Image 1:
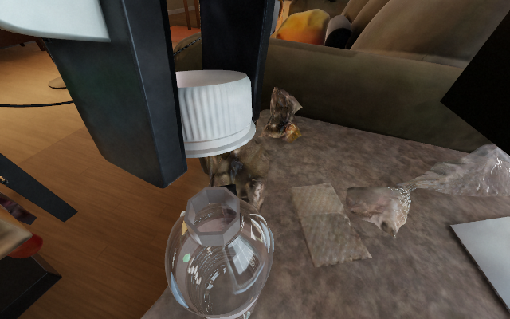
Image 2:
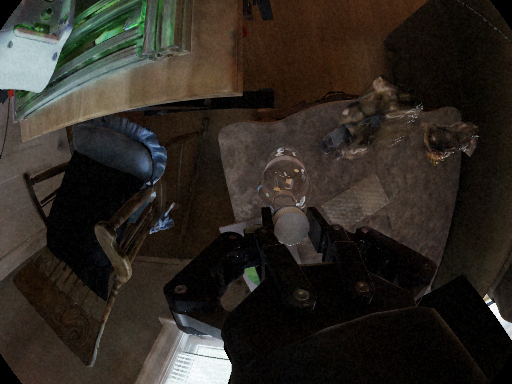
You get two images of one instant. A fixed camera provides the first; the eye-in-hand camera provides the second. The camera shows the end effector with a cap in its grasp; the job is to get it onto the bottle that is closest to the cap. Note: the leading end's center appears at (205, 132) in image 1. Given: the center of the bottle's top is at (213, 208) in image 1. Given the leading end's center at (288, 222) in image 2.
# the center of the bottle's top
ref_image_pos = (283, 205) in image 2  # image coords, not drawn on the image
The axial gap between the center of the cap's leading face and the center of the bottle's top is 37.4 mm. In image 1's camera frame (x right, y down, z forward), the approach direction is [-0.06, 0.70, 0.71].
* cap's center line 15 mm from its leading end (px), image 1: (196, 79)
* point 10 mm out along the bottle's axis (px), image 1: (210, 195)
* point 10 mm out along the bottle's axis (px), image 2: (283, 209)
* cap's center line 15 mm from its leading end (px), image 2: (291, 228)
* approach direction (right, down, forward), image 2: [0.14, -0.35, 0.93]
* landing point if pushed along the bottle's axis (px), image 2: (288, 203)
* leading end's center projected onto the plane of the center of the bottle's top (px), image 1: (216, 199)
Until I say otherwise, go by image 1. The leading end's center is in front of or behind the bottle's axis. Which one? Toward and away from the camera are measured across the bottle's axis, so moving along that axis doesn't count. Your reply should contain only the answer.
behind
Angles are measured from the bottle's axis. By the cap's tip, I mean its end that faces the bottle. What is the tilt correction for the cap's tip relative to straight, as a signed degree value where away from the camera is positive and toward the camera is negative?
+14°
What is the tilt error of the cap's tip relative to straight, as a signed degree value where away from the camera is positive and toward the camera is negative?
-14°
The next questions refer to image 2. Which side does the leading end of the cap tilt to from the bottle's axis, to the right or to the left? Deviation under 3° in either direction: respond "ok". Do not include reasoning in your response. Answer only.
left
